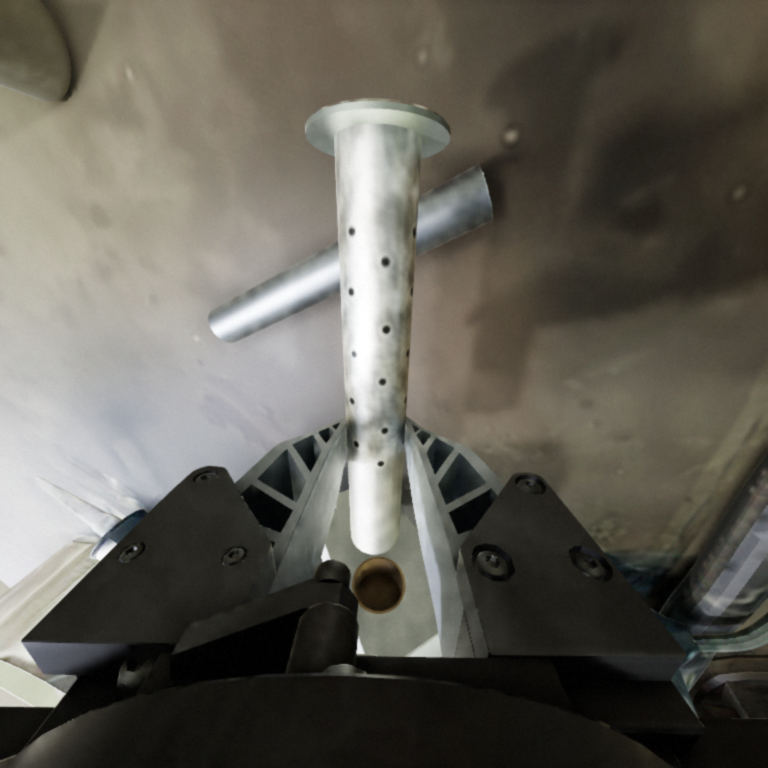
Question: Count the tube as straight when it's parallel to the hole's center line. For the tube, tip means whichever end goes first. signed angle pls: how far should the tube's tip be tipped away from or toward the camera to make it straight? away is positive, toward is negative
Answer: +2°
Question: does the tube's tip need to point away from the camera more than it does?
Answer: yes
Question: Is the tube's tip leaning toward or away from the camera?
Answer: It's leaning toward the camera.
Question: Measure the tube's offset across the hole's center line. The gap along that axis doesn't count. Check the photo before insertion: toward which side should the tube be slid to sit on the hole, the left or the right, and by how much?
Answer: The right, 3.0 mm
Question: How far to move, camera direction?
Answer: 3.2 mm toward the camera.
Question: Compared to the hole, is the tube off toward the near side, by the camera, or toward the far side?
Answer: Toward the far side, 3.2 mm.
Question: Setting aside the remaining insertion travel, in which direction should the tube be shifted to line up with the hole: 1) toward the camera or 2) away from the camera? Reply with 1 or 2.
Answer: 1
